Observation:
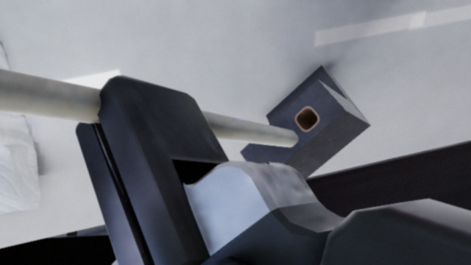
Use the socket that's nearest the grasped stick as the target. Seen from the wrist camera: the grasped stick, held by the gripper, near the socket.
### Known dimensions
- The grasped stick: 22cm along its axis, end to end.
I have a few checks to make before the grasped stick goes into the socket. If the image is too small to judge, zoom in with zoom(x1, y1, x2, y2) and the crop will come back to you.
zoom(240, 80, 360, 200)
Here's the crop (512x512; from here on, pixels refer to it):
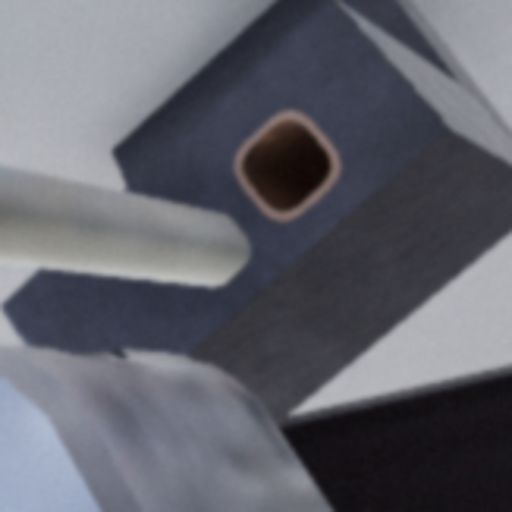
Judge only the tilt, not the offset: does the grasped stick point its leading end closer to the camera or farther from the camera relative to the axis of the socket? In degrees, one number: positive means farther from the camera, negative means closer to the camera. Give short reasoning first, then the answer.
Leading end at (220, 250)
20 mm back along its center line: (105, 231)
If it were straight, that would be at (119, 229)
The difference has a component of 12.9 px farther from the camera
At about 11.6 px/mm, that's 12.9 / 11.6 = 1.1 mm
Its tail end leans asin(1.1 / 20) = 3° that way, so its leading end points closer to the camera
Answer: -3
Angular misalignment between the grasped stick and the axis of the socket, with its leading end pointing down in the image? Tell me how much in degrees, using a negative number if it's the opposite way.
-1
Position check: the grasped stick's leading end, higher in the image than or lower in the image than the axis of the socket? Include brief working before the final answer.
Leading end at (220, 250), socket at (286, 165)
Gap along the axis ≈ 9.6 mm
Pushed straight in, it lands at (260, 259)
Its miss has a component of 96.7 px down in the image
Scale that way ≈ 10.73 px/mm
Offset = 96.7 / 10.73 = 9.0 mm
Answer: lower
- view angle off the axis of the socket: 22°
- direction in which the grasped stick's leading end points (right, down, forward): [0.57, 0.09, 0.81]
